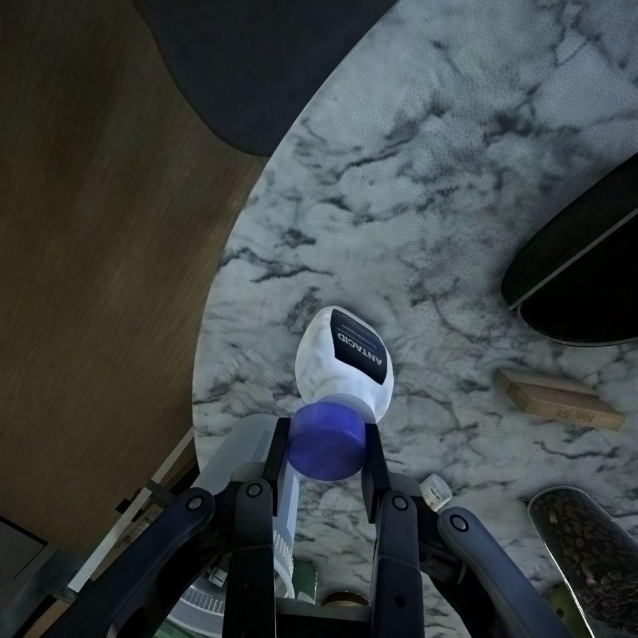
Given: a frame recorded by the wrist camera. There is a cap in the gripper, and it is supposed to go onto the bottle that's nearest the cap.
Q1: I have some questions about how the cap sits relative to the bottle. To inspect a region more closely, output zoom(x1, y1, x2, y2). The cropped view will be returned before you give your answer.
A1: zoom(260, 340, 420, 500)
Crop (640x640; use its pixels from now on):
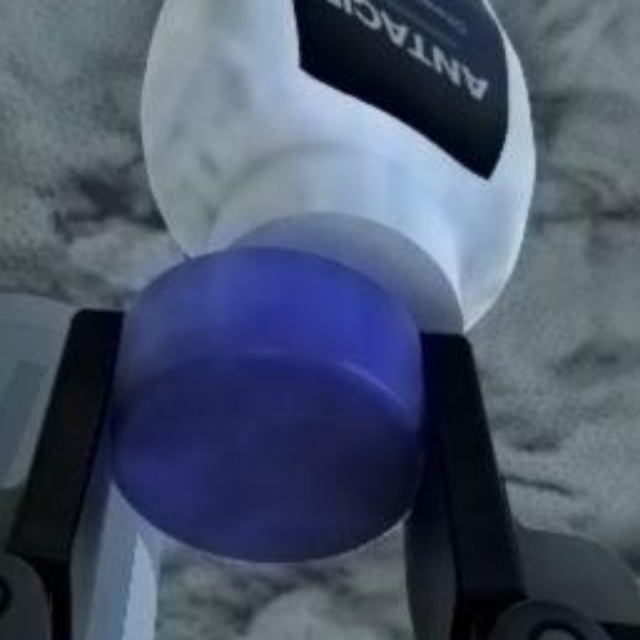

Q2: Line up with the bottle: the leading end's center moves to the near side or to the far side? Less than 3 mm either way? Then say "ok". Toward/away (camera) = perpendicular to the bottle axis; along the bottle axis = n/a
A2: ok

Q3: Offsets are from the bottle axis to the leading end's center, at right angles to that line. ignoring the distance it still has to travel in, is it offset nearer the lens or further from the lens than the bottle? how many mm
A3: further from the lens, 1.8 mm

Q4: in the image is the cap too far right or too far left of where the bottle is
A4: too far left

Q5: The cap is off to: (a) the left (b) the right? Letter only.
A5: a

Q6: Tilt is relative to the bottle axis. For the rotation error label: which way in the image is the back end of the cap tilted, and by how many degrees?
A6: Right, 3°

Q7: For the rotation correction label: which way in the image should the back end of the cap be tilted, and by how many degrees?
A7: Left, 3°

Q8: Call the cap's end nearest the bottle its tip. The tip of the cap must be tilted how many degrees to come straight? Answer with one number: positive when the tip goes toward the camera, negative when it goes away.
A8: -10°

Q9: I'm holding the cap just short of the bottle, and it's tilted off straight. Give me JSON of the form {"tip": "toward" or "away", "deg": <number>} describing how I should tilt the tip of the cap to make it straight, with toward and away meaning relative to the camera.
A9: {"tip": "away", "deg": 10}
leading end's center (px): x=269, y=359
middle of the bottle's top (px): x=327, y=331
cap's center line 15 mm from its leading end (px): x=265, y=466
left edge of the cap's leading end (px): x=114, y=349
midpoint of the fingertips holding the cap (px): x=267, y=374
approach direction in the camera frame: [0.10, -0.31, 0.94]
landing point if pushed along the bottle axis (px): x=272, y=336
